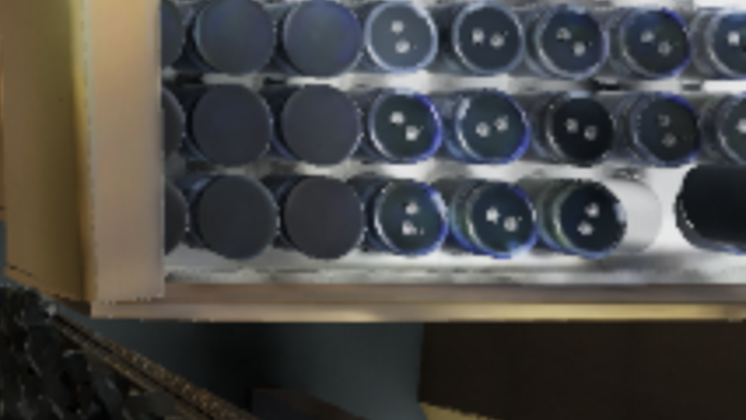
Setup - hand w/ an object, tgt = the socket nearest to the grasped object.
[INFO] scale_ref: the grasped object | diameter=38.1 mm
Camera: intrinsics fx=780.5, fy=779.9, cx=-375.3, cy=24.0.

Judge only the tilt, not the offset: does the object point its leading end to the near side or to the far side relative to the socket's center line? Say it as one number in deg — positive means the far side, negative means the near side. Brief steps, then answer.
Leading end at (709, 203)
10 mm back along its center line: (742, 204)
If it were straight, that would be at (740, 206)
The difference has a component of 2.2 px to the far side
At about 2.06 px/mm, that's 2.2 / 2.06 = 1.1 mm
Its tail end leans asin(1.1 / 10) = 6° that way, so its leading end points to the near side
So: -6
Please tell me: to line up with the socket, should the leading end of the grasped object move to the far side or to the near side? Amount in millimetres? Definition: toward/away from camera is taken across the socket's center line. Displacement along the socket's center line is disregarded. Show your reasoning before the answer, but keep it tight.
Leading end at (709, 203), socket at (625, 213)
Gap along the axis ≈ 26.3 mm
Pushed straight in, it lands at (637, 195)
Its miss has a component of 11.3 px to the far side
Scale that way ≈ 1.89 px/mm
Offset = 11.3 / 1.89 = 6.0 mm
So: 6.0 mm to the near side
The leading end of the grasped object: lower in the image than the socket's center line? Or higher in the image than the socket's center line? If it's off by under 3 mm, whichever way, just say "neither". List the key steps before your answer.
Leading end at (709, 203), socket at (625, 213)
Gap along the axis ≈ 26.3 mm
Pushed straight in, it lands at (637, 195)
Its miss has a component of 19.5 px toward the top of the picture
Scale that way ≈ 1.96 px/mm
Offset = 19.5 / 1.96 = 9.9 mm
So: higher
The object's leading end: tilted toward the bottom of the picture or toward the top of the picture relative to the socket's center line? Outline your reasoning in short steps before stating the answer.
Leading end at (709, 203)
10 mm back along its center line: (742, 204)
If it were straight, that would be at (740, 206)
The difference has a component of 2.1 px toward the top of the picture
At about 2.16 px/mm, that's 2.1 / 2.16 = 1.0 mm
Its tail end leans asin(1.0 / 10) = 6° that way, so its leading end points toward the bottom of the picture
So: down
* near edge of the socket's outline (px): (588, 209)
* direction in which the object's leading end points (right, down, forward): [-0.15, 0.16, 0.98]
